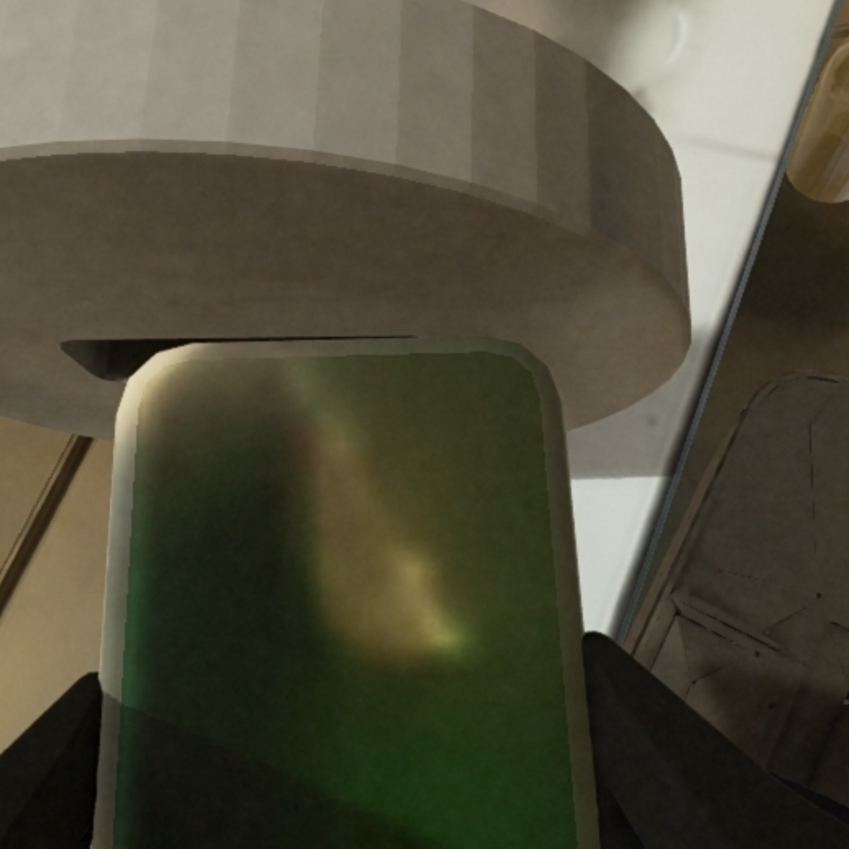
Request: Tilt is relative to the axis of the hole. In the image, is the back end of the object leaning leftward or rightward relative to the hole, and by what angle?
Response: Rightward, 3.6°
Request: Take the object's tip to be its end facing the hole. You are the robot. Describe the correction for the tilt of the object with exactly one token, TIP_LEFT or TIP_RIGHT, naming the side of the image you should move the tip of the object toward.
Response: TIP_RIGHT
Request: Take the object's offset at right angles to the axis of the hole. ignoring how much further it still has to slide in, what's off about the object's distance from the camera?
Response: it's too close
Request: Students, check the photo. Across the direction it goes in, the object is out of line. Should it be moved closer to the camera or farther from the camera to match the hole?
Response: Farther
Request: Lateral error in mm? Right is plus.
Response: 10.6 mm
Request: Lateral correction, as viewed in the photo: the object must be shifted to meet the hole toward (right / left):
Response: Left
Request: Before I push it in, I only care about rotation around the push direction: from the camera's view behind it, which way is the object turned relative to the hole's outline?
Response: Clockwise
